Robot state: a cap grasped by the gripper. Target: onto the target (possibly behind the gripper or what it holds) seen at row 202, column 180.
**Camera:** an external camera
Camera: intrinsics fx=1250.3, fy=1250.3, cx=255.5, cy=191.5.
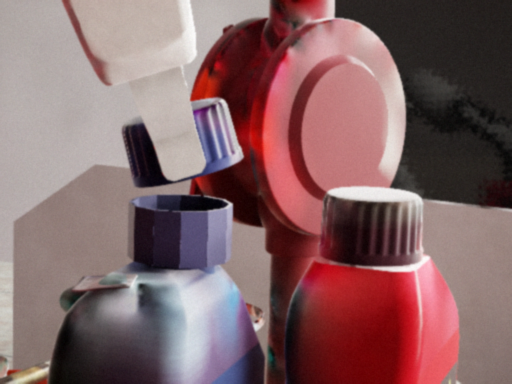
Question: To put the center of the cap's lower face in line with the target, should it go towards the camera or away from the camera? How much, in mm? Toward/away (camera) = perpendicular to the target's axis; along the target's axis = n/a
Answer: Hard to tell from this view: somewhere between 27.0 mm towards and 17.0 mm towards. A closer look or another angle would help.
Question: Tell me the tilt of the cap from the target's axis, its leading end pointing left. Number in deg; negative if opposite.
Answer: -16
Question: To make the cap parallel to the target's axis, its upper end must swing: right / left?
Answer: right
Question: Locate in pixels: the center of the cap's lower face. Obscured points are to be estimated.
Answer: (188, 170)
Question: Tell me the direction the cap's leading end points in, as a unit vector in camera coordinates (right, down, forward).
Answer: [0.24, 0.95, 0.18]
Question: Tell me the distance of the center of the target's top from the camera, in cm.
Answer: 51.4 cm
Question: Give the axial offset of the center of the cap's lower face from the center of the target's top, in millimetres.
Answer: 10.2 mm
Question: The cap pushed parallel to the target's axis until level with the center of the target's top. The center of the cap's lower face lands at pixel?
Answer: (187, 194)
